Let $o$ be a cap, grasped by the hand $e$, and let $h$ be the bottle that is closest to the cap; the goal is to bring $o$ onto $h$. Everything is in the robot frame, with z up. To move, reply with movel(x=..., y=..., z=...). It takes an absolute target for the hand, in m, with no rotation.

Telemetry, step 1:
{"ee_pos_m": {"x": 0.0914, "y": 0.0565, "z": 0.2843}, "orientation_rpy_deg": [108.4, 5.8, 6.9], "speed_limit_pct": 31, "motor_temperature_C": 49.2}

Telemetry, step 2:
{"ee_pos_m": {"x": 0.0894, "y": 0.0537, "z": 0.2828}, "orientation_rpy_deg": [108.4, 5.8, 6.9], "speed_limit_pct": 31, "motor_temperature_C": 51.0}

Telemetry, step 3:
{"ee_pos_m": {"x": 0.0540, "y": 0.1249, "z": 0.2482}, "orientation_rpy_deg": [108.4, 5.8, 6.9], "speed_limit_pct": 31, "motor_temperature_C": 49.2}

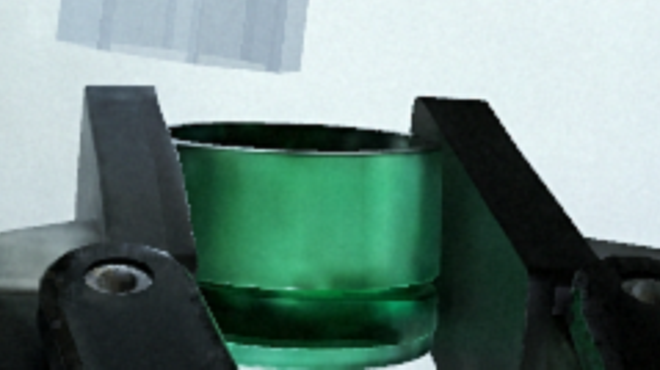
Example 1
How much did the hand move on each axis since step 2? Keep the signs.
{"x": -0.0354, "y": 0.0712, "z": -0.0346}
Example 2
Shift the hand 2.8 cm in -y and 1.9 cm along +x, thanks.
movel(x=0.0730, y=0.0969, z=0.2482)
